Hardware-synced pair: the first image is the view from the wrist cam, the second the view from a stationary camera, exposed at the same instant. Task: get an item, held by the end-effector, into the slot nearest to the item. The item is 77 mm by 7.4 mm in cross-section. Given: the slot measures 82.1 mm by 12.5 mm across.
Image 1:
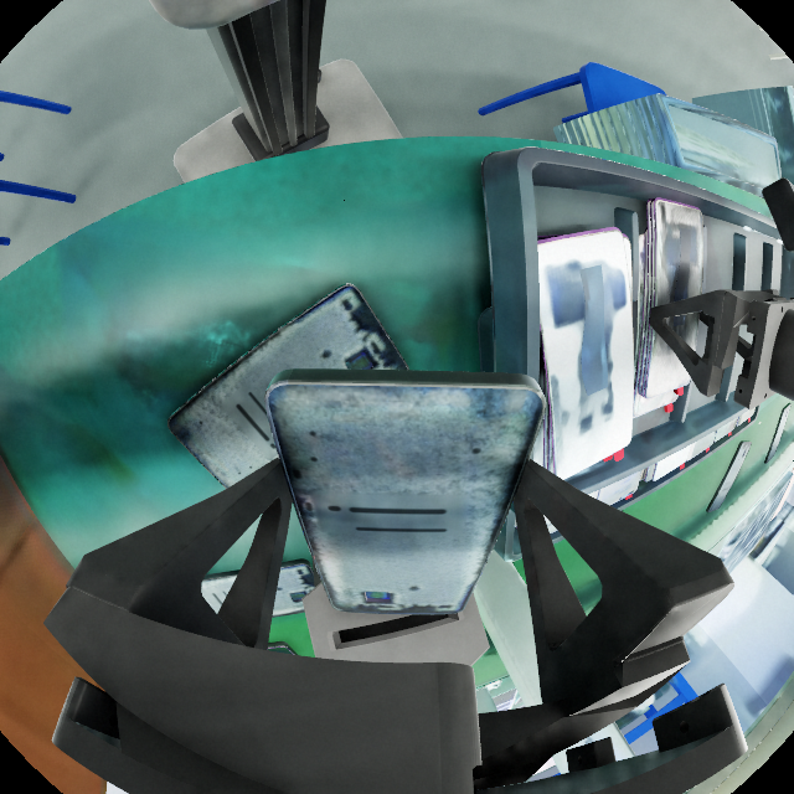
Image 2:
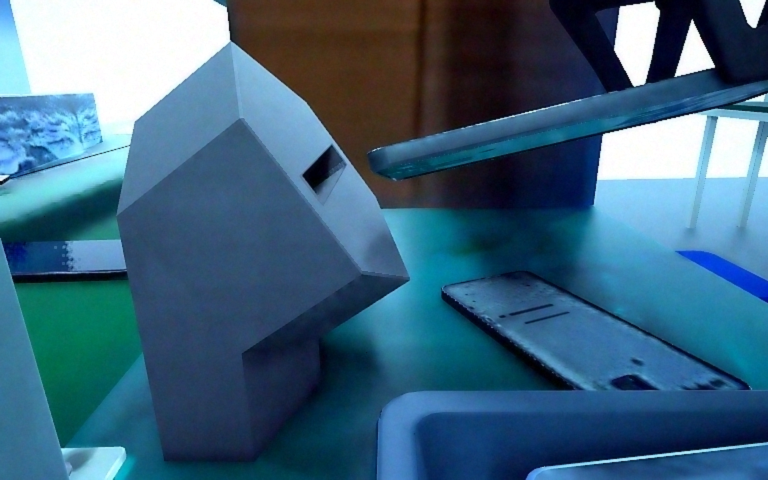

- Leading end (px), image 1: (398, 609)
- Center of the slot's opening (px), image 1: (396, 628)
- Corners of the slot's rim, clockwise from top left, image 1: (331, 631), (454, 602), (459, 619), (335, 649)
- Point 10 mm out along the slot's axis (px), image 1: (396, 629)
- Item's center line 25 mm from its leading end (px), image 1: (398, 594)
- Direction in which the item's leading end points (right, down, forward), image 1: [-0.01, 0.81, 0.59]
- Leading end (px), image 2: (380, 169)
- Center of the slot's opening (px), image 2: (328, 168)
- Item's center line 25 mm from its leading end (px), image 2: (438, 156)
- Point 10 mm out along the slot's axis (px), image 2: (346, 155)
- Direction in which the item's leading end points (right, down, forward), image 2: [-0.97, 0.20, 0.15]
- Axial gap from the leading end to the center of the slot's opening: 18.9 mm
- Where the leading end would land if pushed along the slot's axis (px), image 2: (345, 194)
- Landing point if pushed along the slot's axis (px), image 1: (396, 608)
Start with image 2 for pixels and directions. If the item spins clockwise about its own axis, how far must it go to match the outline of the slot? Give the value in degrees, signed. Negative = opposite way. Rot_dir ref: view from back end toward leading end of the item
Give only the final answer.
-16
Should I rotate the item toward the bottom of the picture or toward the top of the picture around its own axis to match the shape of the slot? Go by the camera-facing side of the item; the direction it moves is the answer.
Down
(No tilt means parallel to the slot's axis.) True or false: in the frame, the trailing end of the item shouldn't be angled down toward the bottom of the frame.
True
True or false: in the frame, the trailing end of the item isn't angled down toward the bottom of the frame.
False
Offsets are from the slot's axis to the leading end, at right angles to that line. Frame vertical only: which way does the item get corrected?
Toward the top
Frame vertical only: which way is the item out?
Toward the bottom
